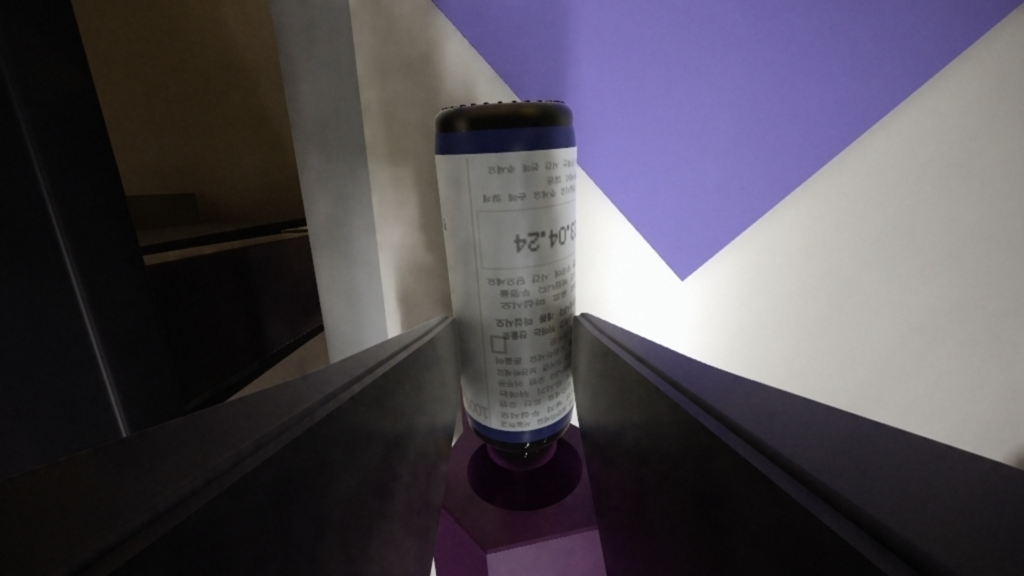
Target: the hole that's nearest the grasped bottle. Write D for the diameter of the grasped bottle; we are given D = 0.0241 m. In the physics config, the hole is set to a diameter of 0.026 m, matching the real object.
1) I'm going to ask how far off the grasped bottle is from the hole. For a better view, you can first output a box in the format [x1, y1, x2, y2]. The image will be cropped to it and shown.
[240, 10, 800, 570]
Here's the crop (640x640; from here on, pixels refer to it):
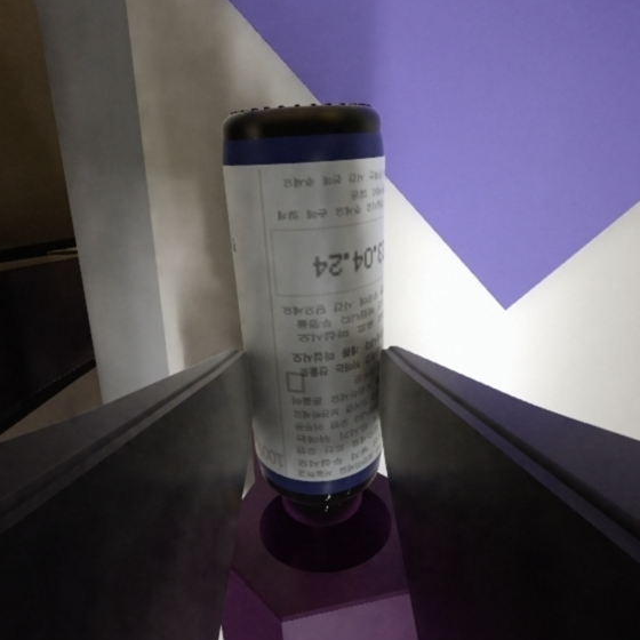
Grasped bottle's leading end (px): (321, 494)
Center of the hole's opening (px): (325, 519)
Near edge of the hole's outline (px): (328, 572)
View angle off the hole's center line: 50.8°
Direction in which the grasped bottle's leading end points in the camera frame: [0.05, 0.93, 0.36]
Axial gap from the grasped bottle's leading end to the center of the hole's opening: 4.0 mm
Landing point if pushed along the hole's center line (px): (323, 511)
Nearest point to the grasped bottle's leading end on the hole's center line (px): (323, 502)
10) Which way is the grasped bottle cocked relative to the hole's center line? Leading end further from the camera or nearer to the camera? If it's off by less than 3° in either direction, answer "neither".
Further
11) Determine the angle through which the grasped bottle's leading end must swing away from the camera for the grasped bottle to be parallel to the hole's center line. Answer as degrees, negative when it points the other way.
-6.1
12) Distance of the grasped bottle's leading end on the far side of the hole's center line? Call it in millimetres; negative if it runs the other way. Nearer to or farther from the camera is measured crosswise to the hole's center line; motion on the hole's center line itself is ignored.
2.3
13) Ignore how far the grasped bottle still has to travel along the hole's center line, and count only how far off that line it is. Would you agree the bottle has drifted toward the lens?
No
